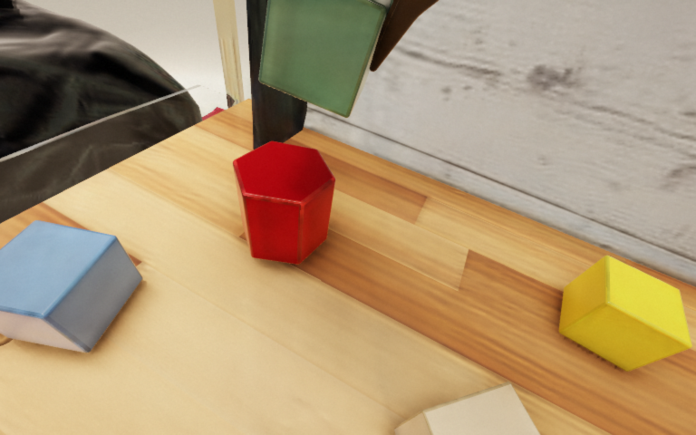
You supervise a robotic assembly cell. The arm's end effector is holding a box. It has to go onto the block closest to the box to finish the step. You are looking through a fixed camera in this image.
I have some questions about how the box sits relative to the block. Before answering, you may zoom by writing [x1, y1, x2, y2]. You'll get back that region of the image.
[100, 0, 450, 350]
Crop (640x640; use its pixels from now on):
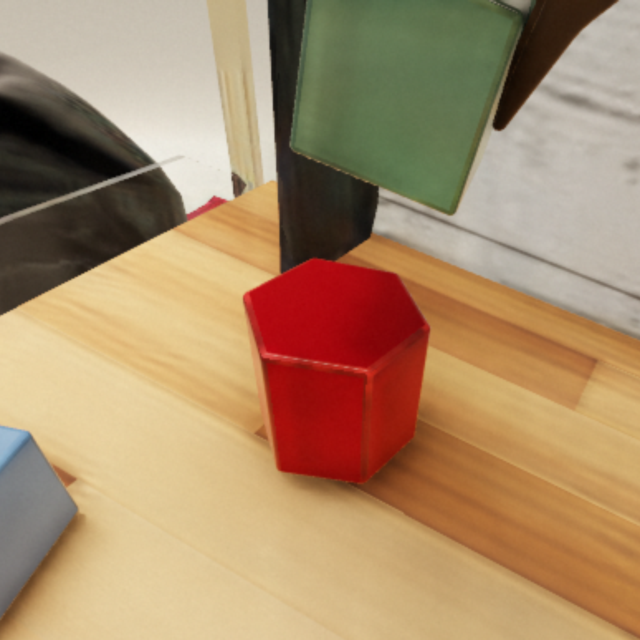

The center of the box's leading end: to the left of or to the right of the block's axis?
right

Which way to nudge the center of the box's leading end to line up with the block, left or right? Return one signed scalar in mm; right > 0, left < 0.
-10.5

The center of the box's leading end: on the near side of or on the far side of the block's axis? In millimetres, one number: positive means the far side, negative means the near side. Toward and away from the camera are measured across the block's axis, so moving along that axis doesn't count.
+2.0

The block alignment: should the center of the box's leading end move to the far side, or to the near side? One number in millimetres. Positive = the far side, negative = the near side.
-2.0

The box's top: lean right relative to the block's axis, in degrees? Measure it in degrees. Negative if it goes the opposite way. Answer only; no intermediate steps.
+10

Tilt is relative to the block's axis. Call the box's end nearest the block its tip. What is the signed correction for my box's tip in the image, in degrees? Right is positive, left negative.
10°

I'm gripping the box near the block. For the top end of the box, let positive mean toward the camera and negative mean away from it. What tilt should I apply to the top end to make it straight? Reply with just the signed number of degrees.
2

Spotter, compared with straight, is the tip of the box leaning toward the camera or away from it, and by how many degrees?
Toward the camera, 2°

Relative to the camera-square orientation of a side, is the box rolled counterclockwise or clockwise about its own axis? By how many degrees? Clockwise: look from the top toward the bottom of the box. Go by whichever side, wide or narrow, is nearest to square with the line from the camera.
11° clockwise
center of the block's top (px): (336, 308)
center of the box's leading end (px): (394, 159)
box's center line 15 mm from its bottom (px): (416, 71)
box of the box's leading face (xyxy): [286, 109, 480, 220]
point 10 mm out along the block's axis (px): (336, 270)
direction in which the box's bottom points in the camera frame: [-0.31, 0.68, 0.66]
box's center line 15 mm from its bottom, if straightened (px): (401, 68)
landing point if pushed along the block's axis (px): (384, 306)
